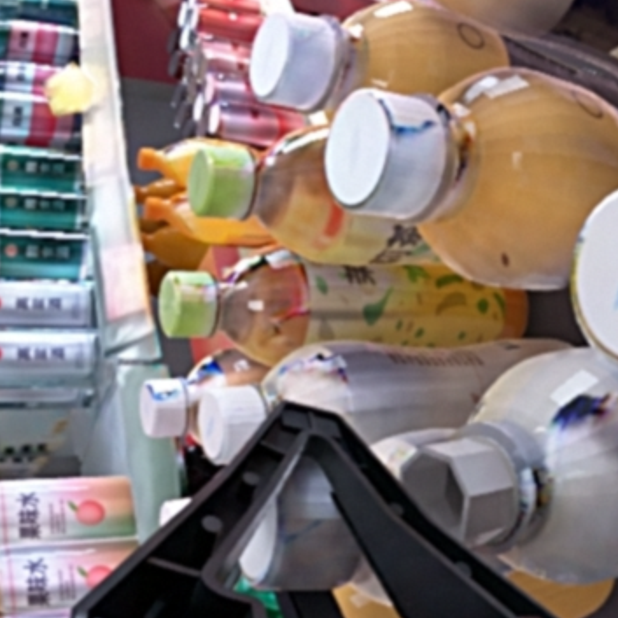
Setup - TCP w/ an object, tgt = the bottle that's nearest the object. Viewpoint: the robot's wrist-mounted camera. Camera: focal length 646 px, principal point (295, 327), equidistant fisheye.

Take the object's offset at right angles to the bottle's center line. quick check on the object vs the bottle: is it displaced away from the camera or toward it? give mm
away from the camera, 4 mm
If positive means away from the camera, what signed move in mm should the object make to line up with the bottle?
-4 mm
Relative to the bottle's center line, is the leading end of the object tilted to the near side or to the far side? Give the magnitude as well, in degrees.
near side, 6 degrees
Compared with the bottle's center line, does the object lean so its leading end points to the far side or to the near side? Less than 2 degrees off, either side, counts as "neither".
near side
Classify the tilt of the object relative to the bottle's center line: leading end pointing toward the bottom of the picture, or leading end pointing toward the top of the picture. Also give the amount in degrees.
down, 9 degrees
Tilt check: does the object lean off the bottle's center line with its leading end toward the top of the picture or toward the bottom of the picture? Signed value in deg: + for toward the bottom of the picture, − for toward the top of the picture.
9
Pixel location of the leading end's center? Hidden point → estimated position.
(335, 516)
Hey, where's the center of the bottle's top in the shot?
(430, 500)
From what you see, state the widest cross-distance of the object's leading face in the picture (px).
145 px
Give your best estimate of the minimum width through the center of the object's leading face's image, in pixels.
63 px
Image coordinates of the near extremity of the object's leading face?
(370, 509)
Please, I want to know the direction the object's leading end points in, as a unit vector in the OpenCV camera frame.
[0.93, 0.12, 0.36]
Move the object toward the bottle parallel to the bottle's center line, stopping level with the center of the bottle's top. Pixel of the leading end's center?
(419, 501)
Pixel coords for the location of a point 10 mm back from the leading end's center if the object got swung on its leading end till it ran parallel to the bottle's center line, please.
(293, 522)
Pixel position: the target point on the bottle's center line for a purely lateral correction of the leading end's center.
(345, 515)
